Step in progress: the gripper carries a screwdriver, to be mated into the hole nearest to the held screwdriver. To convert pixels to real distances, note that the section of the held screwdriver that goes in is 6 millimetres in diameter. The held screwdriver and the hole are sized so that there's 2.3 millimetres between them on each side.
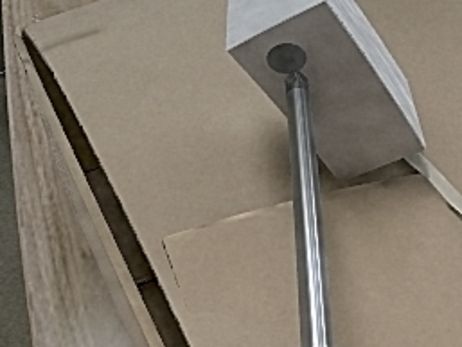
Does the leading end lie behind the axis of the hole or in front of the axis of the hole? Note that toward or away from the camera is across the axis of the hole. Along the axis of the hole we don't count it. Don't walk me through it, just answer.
Behind
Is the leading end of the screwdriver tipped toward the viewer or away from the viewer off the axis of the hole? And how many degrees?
0°
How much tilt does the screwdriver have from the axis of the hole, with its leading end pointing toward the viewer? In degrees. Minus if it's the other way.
0
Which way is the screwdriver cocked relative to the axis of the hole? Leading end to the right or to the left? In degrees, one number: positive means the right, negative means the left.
0
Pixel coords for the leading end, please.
[295, 70]
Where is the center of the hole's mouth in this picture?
[286, 58]
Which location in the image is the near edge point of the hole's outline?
[285, 42]
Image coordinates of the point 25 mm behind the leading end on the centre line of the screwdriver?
[300, 119]
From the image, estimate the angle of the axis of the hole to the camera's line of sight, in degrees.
30
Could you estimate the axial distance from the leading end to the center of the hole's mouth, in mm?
3
